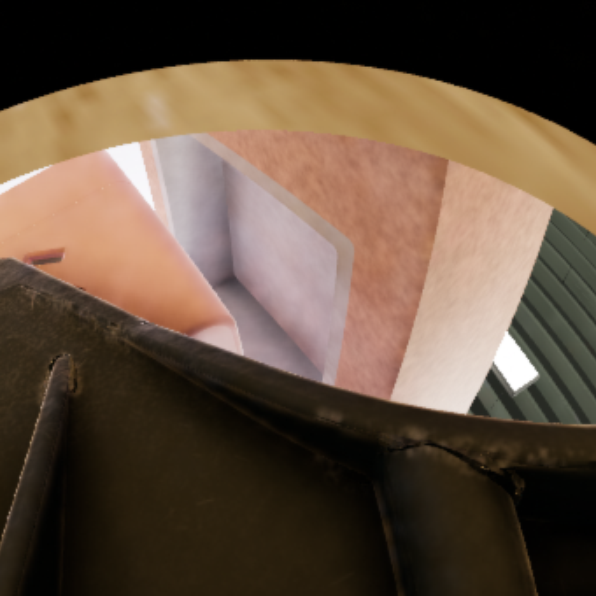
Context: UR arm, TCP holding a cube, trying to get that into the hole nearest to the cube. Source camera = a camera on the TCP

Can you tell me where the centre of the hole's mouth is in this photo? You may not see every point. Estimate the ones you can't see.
[236, 282]

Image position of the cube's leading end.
[191, 302]

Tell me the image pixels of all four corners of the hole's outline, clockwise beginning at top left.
[146, 105], [338, 249], [307, 458], [186, 298]

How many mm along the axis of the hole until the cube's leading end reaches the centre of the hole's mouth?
11 mm

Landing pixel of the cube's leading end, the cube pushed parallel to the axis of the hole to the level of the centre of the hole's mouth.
[234, 281]

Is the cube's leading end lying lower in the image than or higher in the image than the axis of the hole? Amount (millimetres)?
1 mm higher

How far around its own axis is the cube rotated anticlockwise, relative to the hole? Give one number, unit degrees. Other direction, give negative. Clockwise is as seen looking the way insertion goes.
-1.7

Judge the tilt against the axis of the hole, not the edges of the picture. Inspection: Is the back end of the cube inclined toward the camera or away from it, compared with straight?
The back end is inclined 8.3° away from the camera.

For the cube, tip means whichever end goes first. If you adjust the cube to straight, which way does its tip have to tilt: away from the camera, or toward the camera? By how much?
Away from the camera, 8.3 degrees

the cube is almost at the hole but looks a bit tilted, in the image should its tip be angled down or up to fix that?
its tip should be angled down.
